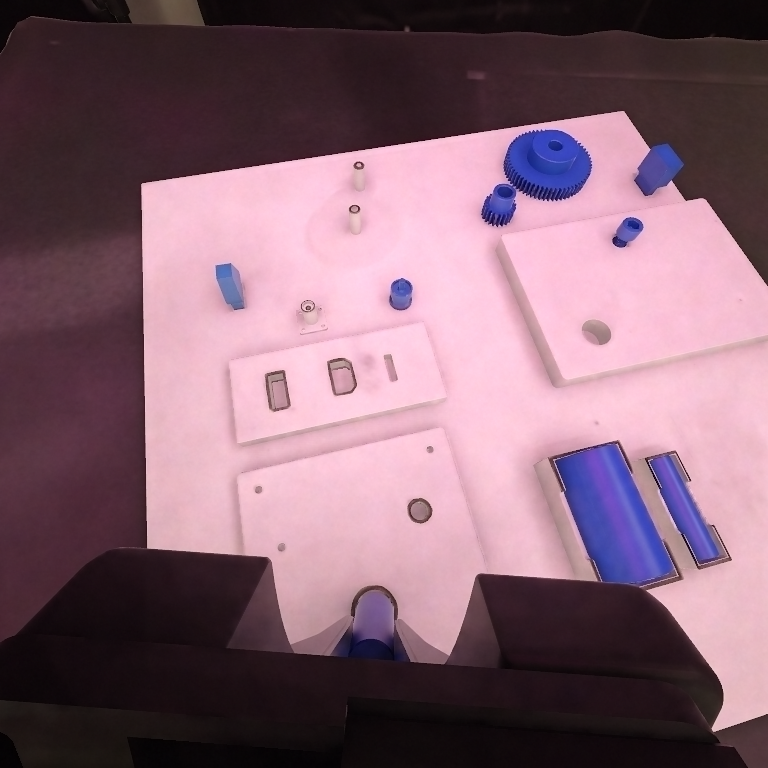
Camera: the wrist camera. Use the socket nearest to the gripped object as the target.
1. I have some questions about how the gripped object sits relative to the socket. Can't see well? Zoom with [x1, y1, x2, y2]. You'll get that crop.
[310, 570, 420, 680]
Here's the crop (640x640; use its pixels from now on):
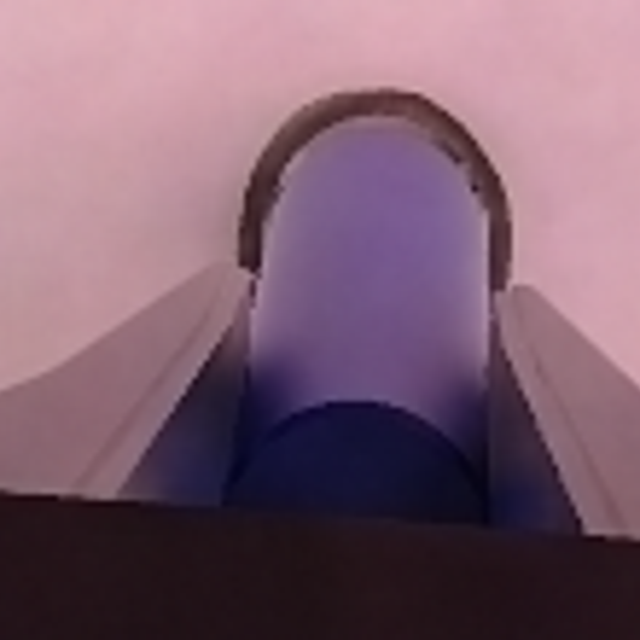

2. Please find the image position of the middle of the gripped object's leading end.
(377, 243)

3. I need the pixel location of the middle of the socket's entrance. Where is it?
(376, 242)

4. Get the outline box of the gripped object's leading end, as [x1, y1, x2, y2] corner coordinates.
[269, 126, 485, 363]

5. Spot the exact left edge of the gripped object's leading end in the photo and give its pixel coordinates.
(268, 243)

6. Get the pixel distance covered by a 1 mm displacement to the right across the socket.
12.8

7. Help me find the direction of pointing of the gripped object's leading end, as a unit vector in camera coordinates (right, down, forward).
[0.00, 0.21, 0.98]

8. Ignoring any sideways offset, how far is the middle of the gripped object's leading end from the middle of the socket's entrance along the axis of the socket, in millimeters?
Hard to tell when looking along the axis: about 0 to 21 mm. A look from the side would settle it.

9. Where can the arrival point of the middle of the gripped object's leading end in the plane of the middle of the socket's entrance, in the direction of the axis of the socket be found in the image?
(377, 218)

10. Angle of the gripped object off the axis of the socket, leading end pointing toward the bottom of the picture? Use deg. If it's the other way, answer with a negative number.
-10

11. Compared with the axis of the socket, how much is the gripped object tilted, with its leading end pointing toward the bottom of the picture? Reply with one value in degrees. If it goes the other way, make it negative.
-10

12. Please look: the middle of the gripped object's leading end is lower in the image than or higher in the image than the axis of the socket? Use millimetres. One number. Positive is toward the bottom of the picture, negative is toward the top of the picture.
-1.6

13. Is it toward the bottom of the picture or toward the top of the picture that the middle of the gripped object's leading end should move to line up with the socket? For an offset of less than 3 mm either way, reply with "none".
none

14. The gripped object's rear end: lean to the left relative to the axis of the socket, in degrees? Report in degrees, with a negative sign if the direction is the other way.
1
